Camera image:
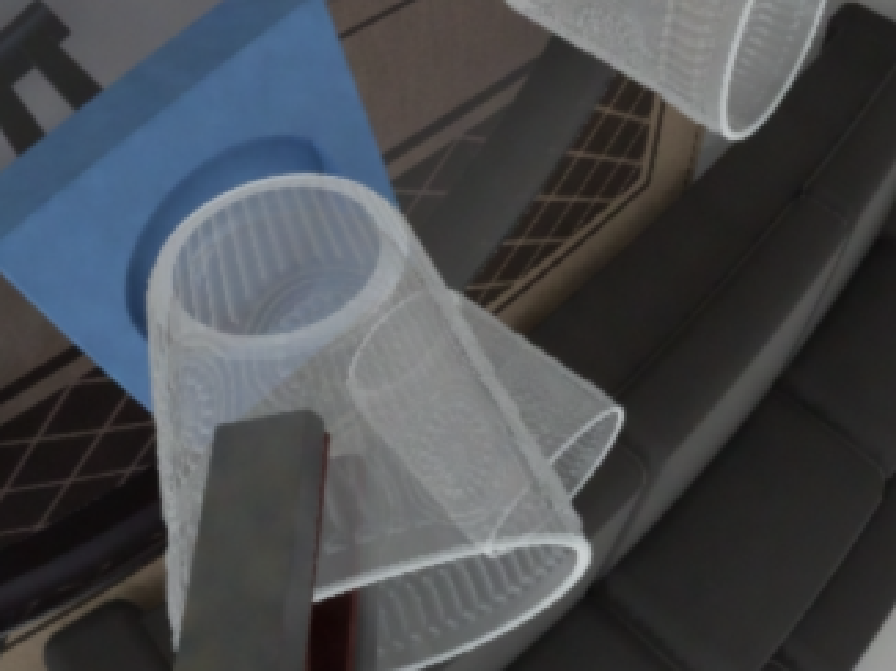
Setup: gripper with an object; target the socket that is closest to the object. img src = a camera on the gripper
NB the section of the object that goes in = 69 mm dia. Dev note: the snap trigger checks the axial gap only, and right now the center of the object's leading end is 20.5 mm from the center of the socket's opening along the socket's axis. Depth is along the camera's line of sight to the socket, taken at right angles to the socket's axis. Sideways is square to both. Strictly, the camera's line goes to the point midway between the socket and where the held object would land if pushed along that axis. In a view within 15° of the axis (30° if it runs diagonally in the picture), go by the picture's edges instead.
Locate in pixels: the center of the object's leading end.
(278, 267)
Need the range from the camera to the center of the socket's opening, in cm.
22.2 cm
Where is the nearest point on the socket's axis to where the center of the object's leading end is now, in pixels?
(286, 295)
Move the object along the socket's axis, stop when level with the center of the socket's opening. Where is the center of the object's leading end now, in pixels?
(235, 225)
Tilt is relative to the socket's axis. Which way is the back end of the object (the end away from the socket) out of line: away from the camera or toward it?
Toward it
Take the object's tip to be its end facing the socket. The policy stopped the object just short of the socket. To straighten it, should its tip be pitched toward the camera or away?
Its tip should be pitched toward the camera.
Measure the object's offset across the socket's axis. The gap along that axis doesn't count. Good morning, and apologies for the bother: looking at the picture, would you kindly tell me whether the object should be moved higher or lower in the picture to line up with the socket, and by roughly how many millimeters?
Lower, by 4 mm
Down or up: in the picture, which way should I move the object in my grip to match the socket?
down
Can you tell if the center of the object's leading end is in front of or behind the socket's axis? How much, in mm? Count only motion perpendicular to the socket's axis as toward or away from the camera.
11 mm in front
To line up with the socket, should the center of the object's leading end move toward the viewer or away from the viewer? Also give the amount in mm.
11 mm away
